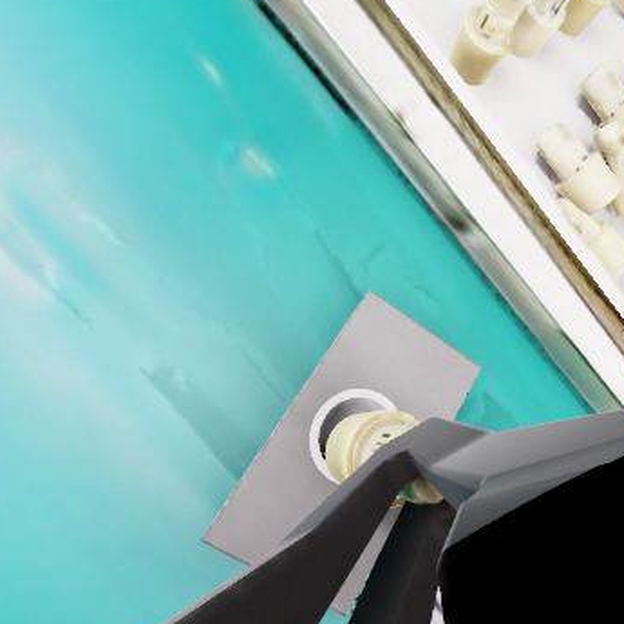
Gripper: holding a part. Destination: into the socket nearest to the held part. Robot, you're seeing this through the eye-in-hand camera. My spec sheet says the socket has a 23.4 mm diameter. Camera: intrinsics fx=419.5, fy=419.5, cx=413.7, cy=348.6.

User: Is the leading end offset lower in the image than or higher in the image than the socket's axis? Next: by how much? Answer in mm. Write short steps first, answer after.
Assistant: Leading end at (360, 450), socket at (358, 436)
Gap along the axis ≈ 8.5 mm
Pushed straight in, it lands at (355, 447)
Its miss has a component of 10.9 px down in the image
Scale that way ≈ 3.48 px/mm
Offset = 10.9 / 3.48 = 3.1 mm
So: 3.1 mm lower
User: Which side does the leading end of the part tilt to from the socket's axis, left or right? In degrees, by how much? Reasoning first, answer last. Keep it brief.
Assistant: Leading end at (360, 450)
10 mm back along its center line: (374, 454)
If it were straight, that would be at (367, 454)
The difference has a component of 7.7 px right
At about 3.91 px/mm, that's 7.7 / 3.91 = 2.0 mm
Its back end leans asin(2.0 / 10) = 12° that way, so its leading end points left
So: 12° left
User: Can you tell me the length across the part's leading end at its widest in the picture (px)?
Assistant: 76
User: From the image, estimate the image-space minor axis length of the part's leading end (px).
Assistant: 67
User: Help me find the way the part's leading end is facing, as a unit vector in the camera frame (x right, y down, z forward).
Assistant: [-0.48, 0.12, 0.87]
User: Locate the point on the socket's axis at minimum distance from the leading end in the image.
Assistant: (363, 438)
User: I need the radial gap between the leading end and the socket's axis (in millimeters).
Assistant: 3.3
